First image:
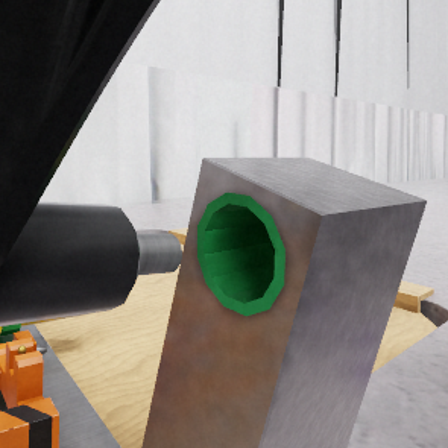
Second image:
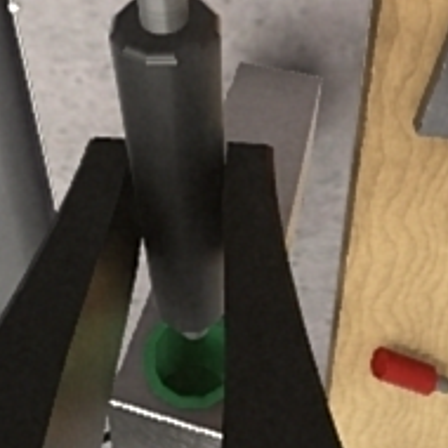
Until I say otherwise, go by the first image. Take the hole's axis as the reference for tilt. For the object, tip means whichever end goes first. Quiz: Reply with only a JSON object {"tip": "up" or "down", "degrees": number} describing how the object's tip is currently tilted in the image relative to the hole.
{"tip": "down", "degrees": 5}
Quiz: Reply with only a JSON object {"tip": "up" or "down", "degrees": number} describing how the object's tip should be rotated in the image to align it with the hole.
{"tip": "up", "degrees": 5}
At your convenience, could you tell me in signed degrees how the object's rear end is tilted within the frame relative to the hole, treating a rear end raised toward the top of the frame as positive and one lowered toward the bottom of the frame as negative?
+5°
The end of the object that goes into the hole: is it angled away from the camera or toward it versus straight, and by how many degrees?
Away from the camera, 5°
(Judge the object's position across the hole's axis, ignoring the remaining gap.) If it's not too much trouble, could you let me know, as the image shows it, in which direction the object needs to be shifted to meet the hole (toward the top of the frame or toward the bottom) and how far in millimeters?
Toward the bottom of the frame, 2 mm
